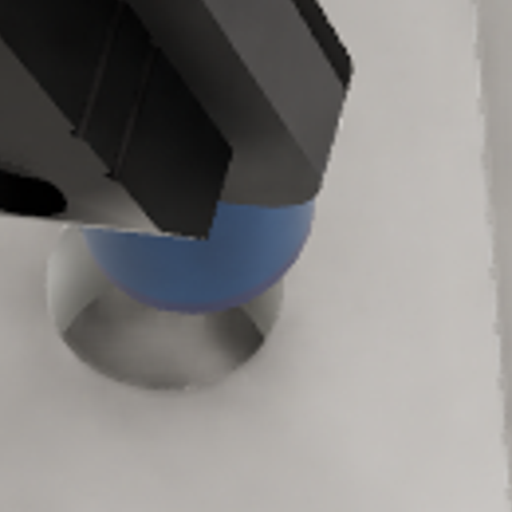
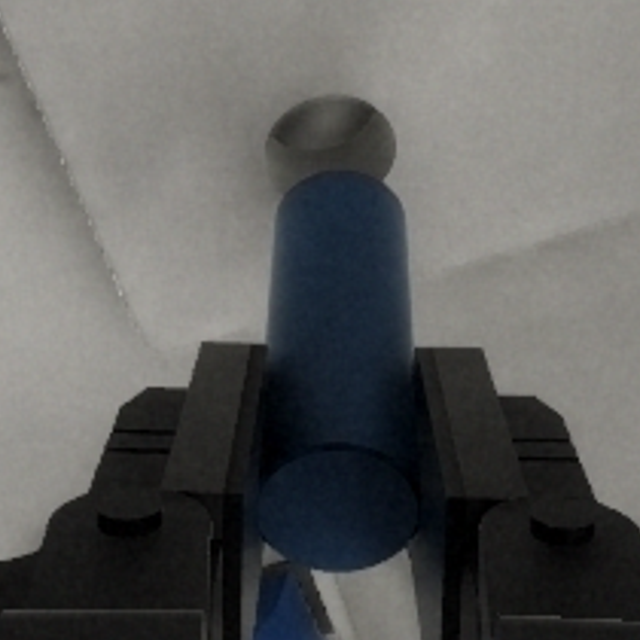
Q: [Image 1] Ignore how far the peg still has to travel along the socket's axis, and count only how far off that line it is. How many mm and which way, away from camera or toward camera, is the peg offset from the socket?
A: 1 mm toward the camera.
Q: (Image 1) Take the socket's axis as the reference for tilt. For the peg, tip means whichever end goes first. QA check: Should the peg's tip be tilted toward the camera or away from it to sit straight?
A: The tip should be tilted 7° toward the camera.
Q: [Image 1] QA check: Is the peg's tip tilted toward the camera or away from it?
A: The tip is tilted 7° away from the camera.
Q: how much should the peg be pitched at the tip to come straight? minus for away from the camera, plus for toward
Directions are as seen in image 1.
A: +7°
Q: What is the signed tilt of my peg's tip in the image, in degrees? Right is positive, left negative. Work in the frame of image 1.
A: 6°
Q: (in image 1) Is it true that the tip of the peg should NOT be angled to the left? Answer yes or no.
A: no
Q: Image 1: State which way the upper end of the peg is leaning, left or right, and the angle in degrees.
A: Left, 6 degrees
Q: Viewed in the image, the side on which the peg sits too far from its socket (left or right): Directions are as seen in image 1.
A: Right
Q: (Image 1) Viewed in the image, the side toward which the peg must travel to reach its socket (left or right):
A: Left
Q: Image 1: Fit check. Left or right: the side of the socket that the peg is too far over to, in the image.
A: Right
